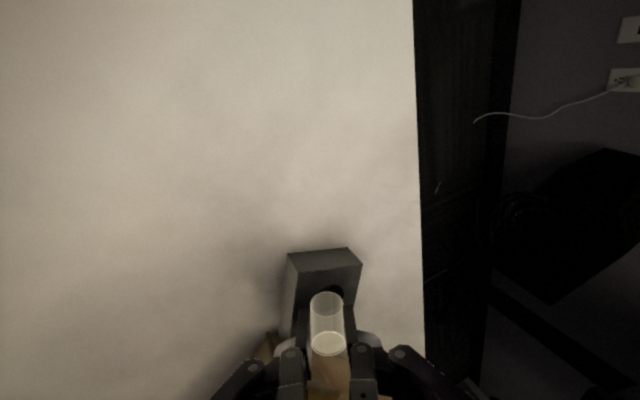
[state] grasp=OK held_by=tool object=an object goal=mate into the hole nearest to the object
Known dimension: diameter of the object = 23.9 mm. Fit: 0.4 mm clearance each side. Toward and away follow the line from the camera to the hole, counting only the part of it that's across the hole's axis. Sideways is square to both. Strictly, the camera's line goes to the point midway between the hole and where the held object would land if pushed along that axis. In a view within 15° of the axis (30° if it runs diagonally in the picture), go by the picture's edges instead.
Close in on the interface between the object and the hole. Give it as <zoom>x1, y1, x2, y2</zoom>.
<zoom>280, 260, 380, 360</zoom>
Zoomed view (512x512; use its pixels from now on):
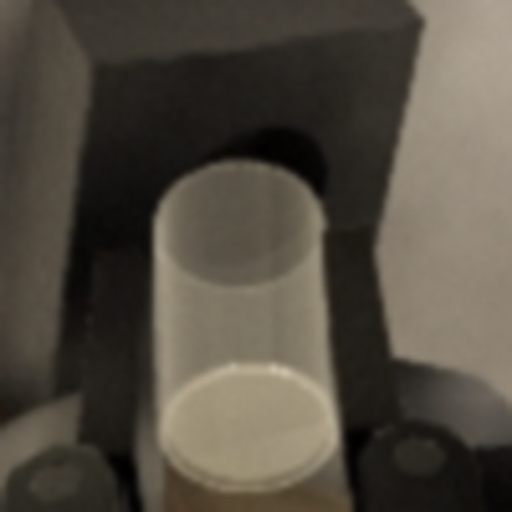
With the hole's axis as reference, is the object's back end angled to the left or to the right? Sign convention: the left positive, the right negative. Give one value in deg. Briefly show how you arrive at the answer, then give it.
Leading end at (239, 227)
30 mm back along its center line: (247, 411)
If it were straight, that would be at (339, 393)
The difference has a component of 87.7 px to the left
At about 8.38 px/mm, that's 87.7 / 8.38 = 10.5 mm
Its back end leans asin(10.5 / 30) = 20° that way, so its leading end points to the right
So: 20
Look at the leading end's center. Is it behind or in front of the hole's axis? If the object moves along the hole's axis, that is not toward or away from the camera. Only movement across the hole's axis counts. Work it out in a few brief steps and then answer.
Leading end at (239, 227), hole at (251, 197)
Gap along the axis ≈ 7.2 mm
Pushed straight in, it lands at (218, 193)
Its miss has a component of 22.3 px toward the viewer
Scale that way ≈ 4.8 px/mm
Offset = 22.3 / 4.8 = 4.6 mm
So: In front
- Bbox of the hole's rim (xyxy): [174, 127, 327, 266]
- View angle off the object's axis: 44°
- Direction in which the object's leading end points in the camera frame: [-0.01, -0.41, 0.91]
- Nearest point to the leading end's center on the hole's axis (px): (273, 231)
